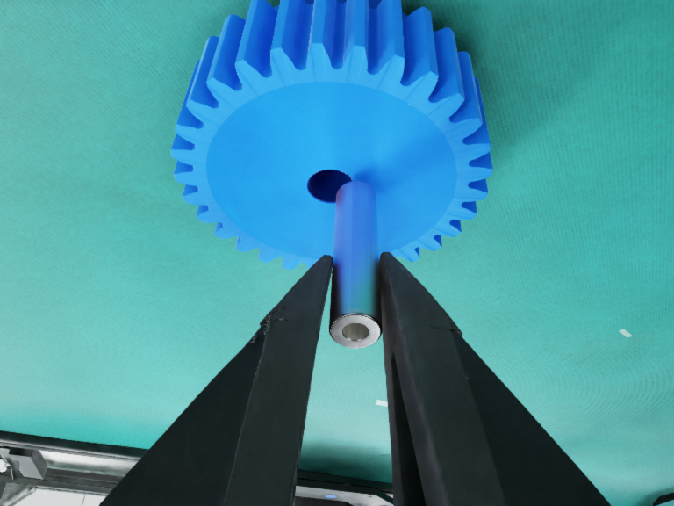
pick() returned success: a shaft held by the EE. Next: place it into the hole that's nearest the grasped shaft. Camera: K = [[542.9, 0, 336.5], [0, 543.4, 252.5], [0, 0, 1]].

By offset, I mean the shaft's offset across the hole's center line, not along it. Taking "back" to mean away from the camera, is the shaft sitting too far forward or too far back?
too far forward

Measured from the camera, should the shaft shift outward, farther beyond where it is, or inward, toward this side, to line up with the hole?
Outward

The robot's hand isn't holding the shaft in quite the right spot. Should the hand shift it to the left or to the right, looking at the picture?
It should shift it to the left.

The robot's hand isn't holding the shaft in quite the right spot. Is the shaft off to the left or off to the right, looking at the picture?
It's off to the right.

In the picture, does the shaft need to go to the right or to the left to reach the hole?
It needs to go to the left.

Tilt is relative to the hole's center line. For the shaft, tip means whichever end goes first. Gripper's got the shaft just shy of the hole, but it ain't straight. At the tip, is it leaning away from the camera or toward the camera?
Away
